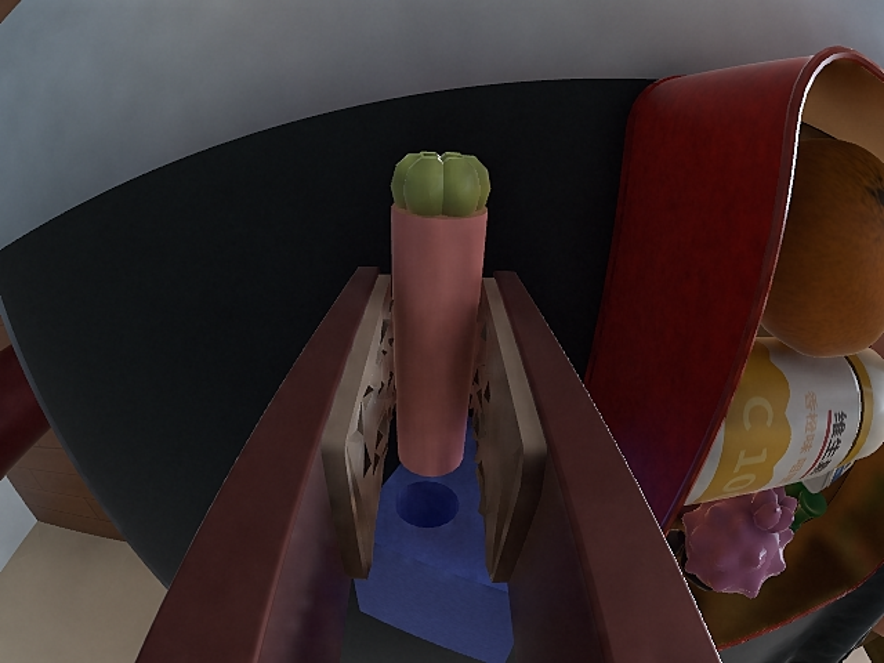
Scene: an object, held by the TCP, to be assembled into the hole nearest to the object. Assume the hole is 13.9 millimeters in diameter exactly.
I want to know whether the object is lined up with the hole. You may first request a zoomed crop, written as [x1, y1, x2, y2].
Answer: [230, 130, 670, 570]
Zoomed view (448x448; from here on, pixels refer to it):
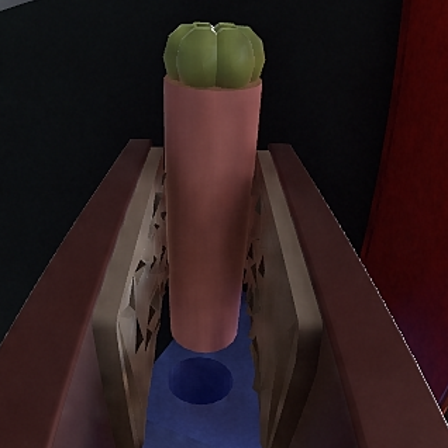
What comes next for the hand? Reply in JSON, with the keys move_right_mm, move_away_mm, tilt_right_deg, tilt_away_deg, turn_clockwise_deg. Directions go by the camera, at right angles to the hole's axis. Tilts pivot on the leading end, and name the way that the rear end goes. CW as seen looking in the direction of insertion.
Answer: {"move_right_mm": -0.4, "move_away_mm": 0.5, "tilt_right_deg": 0, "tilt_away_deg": 6, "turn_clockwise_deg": 0}
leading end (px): [204, 333]
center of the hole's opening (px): [200, 379]
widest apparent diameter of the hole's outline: 66 px
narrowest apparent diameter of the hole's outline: 47 px
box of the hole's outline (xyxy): [167, 357, 233, 404]
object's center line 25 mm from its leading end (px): [207, 223]
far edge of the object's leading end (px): [204, 310]
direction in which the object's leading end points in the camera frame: [-0.04, 0.86, 0.50]
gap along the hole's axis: 14 mm
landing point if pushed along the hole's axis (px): [201, 381]
